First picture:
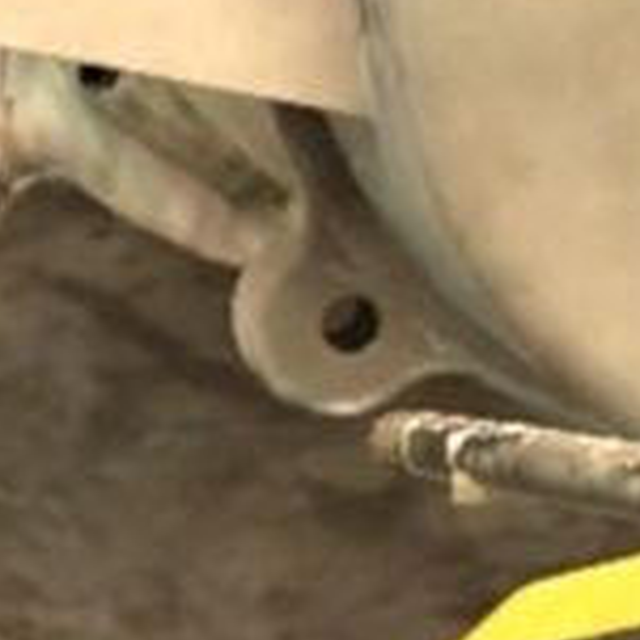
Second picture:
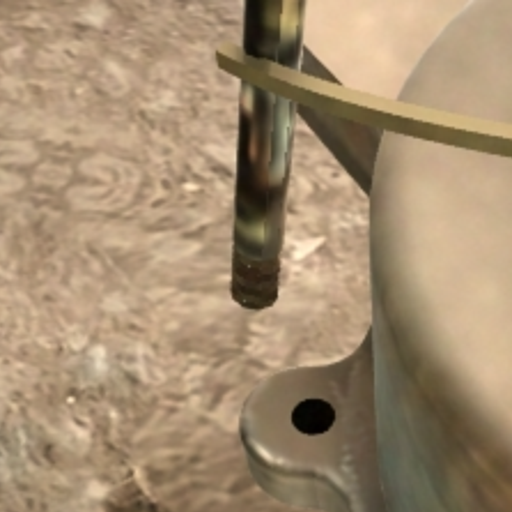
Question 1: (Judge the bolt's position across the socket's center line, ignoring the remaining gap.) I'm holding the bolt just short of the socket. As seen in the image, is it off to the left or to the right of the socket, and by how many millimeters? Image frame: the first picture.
To the left, 1.6 mm
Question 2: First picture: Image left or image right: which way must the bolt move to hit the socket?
Image right
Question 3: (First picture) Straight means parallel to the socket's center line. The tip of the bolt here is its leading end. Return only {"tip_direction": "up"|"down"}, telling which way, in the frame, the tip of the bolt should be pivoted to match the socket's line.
{"tip_direction": "up"}
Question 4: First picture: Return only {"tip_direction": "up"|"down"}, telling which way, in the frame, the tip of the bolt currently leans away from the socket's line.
{"tip_direction": "down"}
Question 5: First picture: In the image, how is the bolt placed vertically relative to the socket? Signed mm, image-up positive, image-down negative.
-4.4 mm
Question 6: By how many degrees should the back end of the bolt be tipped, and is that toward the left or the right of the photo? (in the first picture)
3°, toward the left.
